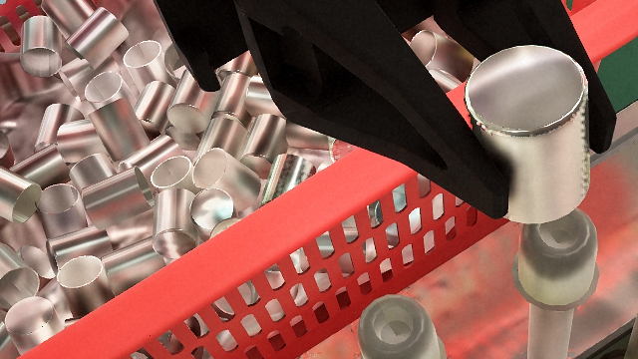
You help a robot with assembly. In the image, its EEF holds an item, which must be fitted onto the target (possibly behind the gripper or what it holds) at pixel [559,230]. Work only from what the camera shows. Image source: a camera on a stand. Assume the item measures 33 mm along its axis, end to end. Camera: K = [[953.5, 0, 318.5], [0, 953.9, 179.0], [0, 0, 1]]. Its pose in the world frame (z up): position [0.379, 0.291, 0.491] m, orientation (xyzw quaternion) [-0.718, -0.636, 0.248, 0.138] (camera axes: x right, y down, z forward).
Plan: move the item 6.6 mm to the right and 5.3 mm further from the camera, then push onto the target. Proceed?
No. Tilt the item's tail end 4° to the right and 6° nearer to the camera, pivoting on its leading end. Then make that move, and guide it straight on.
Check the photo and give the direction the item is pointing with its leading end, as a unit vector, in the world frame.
[0.11, 0.05, -0.99]
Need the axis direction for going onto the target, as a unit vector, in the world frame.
[0.00, 0.00, -1.00]
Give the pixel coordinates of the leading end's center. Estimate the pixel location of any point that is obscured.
[533, 178]
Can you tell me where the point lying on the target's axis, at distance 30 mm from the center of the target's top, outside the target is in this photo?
[562, 171]
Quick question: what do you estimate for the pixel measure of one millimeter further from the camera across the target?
3.3
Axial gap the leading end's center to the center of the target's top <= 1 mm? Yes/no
no
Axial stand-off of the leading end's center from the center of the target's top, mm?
34.9 mm
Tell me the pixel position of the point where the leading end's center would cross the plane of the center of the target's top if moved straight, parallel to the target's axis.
[532, 246]
